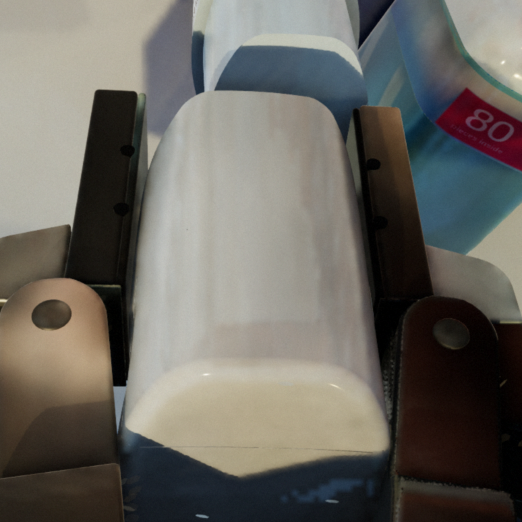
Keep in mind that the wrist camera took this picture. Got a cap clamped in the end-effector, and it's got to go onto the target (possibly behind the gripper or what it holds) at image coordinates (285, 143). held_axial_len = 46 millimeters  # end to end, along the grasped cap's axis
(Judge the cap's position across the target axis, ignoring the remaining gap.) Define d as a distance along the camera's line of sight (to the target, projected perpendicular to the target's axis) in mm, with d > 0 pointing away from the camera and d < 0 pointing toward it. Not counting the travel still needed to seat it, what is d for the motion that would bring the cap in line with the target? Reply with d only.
0.6
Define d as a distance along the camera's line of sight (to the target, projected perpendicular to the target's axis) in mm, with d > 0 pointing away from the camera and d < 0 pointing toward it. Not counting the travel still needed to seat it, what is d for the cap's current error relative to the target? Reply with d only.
-0.6
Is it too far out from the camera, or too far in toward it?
Too far in toward the camera, 0.6 mm.
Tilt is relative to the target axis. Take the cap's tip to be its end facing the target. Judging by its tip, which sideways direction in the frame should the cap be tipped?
Left
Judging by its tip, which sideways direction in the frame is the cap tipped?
Right
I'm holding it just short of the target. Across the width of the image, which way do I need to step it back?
To the right.
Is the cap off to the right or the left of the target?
It's off to the left.
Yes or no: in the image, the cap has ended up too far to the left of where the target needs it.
Yes
